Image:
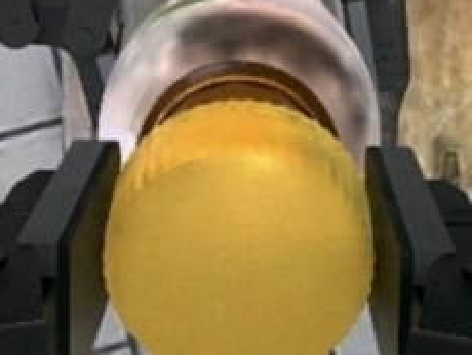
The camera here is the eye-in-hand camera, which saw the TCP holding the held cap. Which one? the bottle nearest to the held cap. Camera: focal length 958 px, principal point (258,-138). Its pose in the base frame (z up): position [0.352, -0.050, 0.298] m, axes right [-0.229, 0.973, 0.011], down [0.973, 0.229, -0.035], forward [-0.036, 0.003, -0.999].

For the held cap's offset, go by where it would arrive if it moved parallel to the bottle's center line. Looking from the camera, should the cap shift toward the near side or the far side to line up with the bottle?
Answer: Far side

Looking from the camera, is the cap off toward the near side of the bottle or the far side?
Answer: Near side

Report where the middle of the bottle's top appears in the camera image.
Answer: (237,190)

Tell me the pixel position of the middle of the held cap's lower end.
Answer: (240,215)

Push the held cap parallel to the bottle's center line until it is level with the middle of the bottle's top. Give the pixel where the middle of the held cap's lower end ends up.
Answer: (241,172)

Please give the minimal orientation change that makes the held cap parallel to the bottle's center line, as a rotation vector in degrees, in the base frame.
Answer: [3, -15, 0]

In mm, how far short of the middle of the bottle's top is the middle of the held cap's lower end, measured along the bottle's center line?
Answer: 23.4 mm

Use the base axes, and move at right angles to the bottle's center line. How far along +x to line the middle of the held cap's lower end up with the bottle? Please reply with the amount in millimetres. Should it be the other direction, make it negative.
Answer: 3.3

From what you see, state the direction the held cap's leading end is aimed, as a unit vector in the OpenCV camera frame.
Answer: [0.00, -0.24, 0.97]

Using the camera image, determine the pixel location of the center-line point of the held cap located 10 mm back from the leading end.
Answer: (238,257)

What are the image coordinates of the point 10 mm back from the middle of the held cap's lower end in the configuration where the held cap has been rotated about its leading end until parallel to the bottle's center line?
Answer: (239,239)

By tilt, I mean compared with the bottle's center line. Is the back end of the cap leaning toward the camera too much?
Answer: No

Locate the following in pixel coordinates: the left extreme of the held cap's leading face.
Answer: (111,211)

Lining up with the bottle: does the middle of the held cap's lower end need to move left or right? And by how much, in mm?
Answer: Left, 0.7 mm

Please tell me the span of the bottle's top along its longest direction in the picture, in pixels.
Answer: 193 px

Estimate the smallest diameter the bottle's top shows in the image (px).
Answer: 187 px

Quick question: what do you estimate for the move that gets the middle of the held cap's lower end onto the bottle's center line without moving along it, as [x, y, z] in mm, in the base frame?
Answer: [3.3, 0.0, 0.0]
